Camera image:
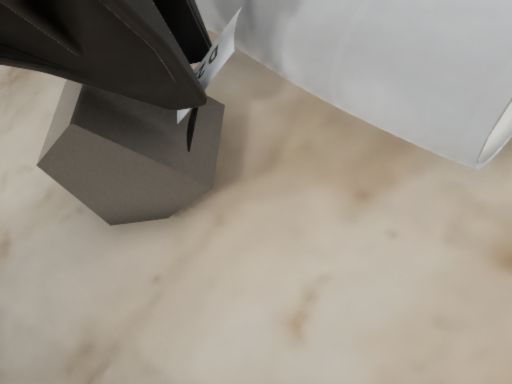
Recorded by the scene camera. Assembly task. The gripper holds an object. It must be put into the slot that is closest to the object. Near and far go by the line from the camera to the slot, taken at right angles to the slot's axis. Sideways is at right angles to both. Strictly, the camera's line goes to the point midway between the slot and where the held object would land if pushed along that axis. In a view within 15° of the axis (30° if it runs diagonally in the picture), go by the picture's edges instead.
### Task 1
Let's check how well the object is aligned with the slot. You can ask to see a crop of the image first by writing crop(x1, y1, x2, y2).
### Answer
crop(70, 10, 300, 240)
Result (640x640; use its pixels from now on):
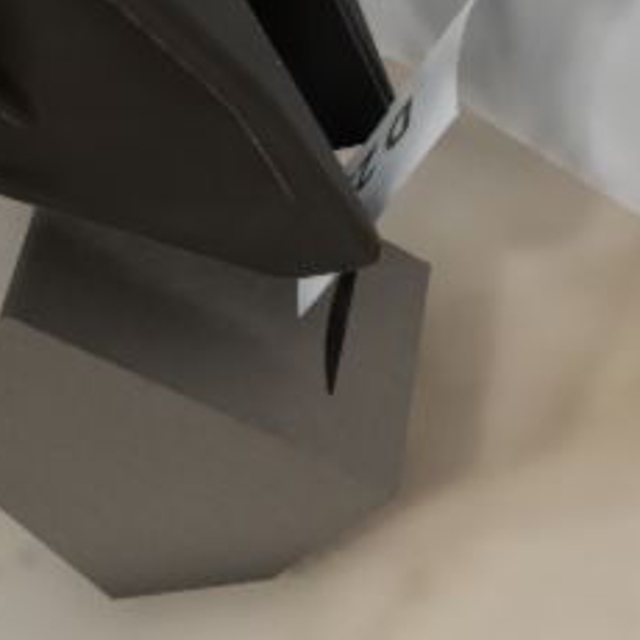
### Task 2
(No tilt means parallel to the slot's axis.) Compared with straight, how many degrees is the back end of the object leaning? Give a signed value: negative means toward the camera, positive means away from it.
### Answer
-2°
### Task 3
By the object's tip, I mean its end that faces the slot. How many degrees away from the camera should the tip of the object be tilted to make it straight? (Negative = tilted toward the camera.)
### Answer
-2°
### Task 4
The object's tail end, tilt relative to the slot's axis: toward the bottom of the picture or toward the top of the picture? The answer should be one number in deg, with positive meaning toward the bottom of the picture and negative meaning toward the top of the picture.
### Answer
-6
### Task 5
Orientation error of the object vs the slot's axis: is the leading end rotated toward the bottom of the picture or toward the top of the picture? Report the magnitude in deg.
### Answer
6° down
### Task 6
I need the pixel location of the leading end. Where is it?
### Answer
(302, 257)
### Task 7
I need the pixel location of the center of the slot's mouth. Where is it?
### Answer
(336, 324)
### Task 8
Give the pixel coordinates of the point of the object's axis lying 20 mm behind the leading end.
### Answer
(380, 154)
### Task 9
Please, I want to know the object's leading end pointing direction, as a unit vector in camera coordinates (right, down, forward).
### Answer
[-0.52, 0.42, 0.75]
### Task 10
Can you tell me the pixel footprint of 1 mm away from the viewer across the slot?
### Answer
6.2
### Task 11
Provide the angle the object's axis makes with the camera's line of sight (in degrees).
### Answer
43
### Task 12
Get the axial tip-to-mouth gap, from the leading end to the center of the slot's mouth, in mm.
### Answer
3
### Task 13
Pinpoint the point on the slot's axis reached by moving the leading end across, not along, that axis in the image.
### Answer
(348, 314)
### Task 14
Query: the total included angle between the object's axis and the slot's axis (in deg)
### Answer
7
